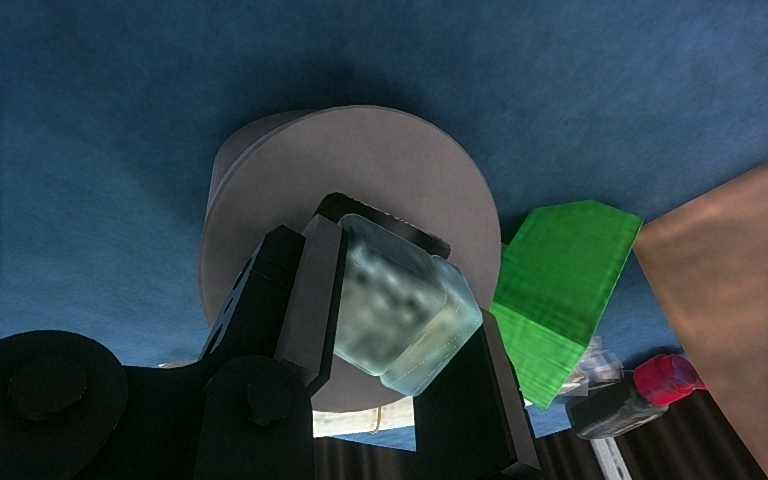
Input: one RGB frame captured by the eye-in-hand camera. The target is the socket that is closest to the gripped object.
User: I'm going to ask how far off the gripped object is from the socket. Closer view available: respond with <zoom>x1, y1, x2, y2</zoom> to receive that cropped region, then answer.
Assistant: <zoom>170, 60, 530, 420</zoom>
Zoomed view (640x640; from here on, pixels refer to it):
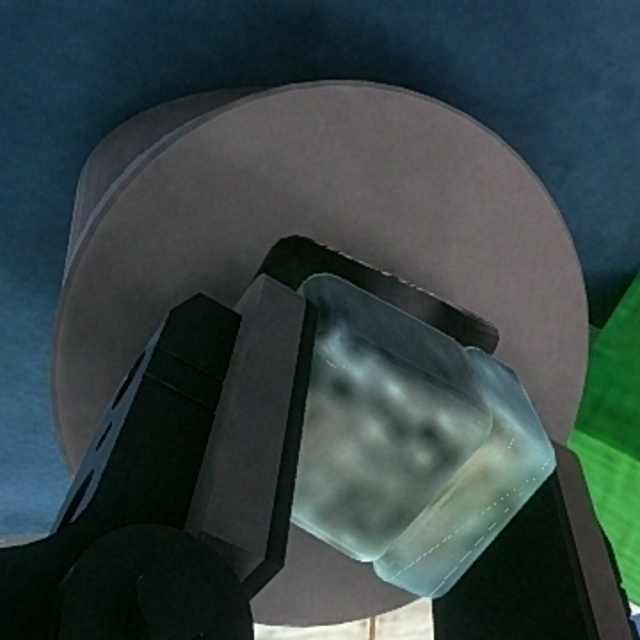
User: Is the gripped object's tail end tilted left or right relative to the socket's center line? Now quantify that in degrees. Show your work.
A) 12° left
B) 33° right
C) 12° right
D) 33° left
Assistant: Leading end at (369, 384)
20 mm back along its center line: (389, 472)
If it were straight, that would be at (429, 431)
The difference has a component of 36.5 px left
At about 8.6 px/mm, that's 36.5 / 8.6 = 4.2 mm
Its tail end leans asin(4.2 / 20) = 12° that way, so its leading end points right
So: A
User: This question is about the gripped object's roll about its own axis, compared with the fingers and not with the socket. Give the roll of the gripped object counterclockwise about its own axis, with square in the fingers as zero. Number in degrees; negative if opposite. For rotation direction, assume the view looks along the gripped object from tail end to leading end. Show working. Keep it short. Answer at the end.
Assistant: Across its leading end, its midline runs from (316, 452) to (426, 311)
Square in the fingers, that would run from (318, 453) to (424, 310)
So it's rolled about 1° clockwise
So: -1
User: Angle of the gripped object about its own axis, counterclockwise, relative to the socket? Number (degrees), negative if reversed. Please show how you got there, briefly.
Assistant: Across its leading end, its midline runs from (316, 452) to (426, 311)
Matched to the socket, that would run from (320, 454) to (421, 308)
So it's rolled about 3° clockwise
So: -3
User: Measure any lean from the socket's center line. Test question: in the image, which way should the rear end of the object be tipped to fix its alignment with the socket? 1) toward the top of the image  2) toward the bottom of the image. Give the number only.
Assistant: 1
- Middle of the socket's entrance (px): (352, 370)
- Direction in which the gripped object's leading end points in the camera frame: [-0.12, -0.41, 0.90]
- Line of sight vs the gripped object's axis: 30°
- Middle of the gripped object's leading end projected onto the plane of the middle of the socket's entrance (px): (353, 371)
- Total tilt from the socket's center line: 18°
